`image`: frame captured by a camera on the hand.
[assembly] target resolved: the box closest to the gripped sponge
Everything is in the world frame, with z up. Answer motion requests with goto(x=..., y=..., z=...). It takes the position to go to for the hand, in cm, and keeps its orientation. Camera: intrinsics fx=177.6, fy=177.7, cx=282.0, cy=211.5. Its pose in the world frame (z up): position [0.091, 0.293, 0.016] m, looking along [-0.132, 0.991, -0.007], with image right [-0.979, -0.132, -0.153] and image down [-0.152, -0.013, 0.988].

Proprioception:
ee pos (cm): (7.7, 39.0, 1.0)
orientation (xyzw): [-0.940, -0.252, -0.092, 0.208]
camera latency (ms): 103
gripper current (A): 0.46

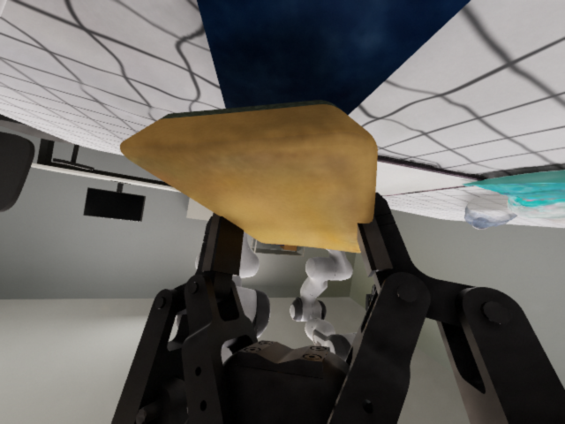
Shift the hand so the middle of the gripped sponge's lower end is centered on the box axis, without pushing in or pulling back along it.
goto(x=8.5, y=37.7, z=1.0)

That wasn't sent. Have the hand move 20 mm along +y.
goto(x=7.7, y=41.0, z=1.0)
